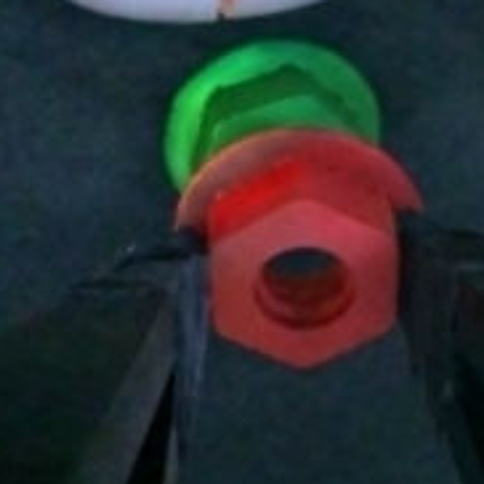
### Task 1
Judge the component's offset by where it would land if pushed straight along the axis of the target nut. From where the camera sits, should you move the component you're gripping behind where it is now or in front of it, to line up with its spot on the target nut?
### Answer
In front
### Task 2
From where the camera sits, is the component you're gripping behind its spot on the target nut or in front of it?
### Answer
Behind
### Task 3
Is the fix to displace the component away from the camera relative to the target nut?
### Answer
No
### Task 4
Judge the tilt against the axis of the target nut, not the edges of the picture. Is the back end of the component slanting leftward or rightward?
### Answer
It slants leftward.
